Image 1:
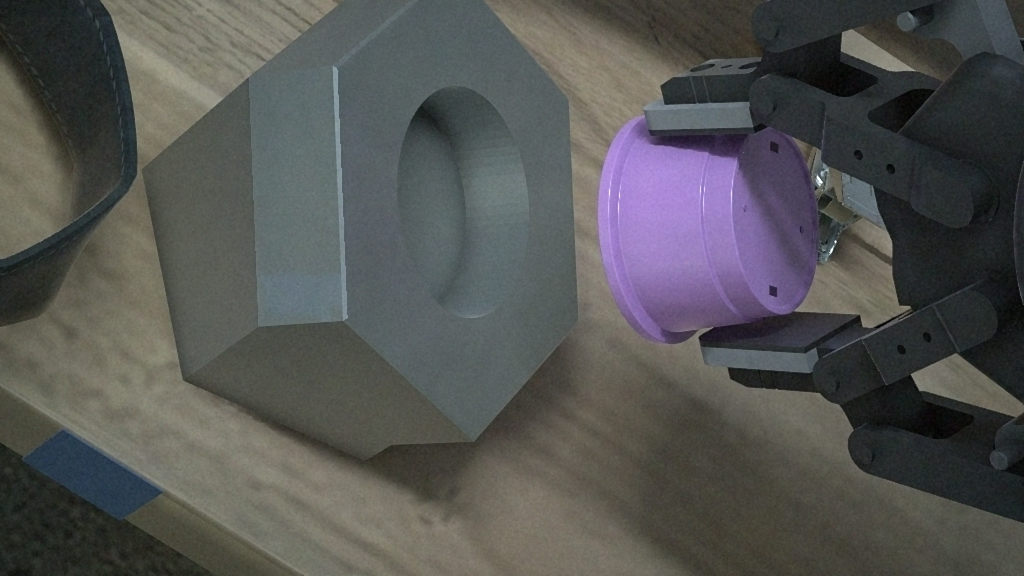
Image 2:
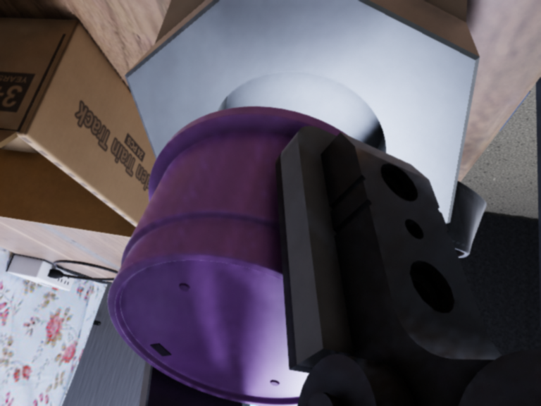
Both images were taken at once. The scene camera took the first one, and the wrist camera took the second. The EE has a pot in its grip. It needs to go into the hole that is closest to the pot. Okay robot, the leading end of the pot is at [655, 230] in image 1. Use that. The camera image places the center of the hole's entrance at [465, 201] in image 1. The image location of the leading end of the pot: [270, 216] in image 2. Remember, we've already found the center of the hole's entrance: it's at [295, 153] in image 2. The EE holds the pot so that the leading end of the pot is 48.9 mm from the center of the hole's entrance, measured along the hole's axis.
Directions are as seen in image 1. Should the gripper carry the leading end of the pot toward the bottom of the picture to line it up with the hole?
No
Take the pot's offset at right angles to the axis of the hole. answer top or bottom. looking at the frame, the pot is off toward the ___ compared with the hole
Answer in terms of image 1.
bottom
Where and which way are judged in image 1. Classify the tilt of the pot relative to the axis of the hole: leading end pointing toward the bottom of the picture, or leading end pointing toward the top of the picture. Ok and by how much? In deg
0 degrees
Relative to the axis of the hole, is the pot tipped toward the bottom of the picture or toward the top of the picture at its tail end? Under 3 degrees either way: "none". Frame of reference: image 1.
none
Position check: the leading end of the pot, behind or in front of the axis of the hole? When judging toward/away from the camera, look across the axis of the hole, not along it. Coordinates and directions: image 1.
Behind
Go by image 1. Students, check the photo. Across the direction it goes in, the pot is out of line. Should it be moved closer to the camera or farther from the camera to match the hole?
Closer
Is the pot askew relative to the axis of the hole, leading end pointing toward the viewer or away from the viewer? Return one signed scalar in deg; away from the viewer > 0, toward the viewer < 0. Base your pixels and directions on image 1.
-1
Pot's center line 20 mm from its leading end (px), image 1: [726, 223]
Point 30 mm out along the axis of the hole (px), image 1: [563, 192]
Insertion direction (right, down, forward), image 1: [-0.83, 0.06, 0.55]
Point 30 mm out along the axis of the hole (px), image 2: [281, 212]
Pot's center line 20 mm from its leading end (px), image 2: [251, 282]
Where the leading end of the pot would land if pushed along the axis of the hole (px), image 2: [299, 111]
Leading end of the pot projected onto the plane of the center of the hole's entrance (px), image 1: [494, 243]
